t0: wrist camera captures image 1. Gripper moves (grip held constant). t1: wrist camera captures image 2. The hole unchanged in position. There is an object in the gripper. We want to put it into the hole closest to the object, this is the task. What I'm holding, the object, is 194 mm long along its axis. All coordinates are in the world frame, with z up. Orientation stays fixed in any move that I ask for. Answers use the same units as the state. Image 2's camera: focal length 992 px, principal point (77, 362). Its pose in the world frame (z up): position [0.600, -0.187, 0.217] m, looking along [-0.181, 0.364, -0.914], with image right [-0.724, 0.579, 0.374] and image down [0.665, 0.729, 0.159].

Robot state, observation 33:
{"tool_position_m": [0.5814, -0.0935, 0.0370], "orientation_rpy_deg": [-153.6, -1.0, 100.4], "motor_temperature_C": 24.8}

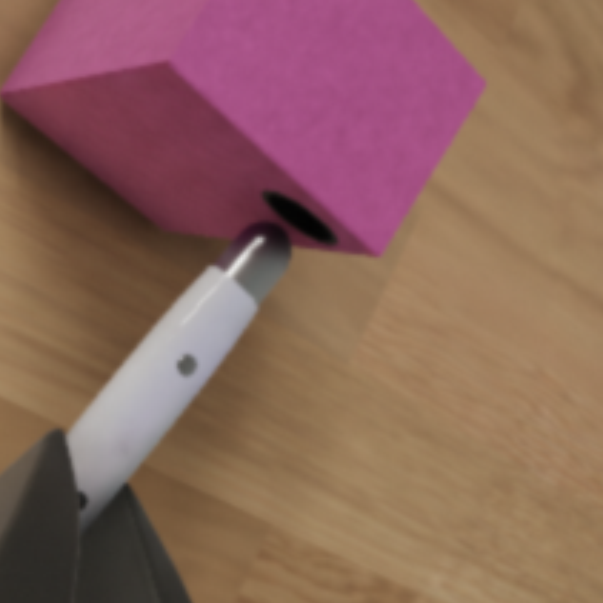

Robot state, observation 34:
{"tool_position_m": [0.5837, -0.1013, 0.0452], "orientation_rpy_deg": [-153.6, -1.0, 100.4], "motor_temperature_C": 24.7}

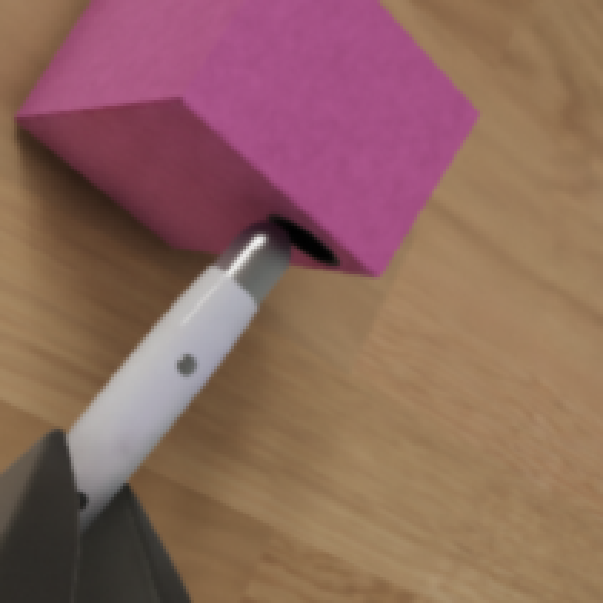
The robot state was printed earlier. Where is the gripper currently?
[0.5837, -0.1013, 0.0452]
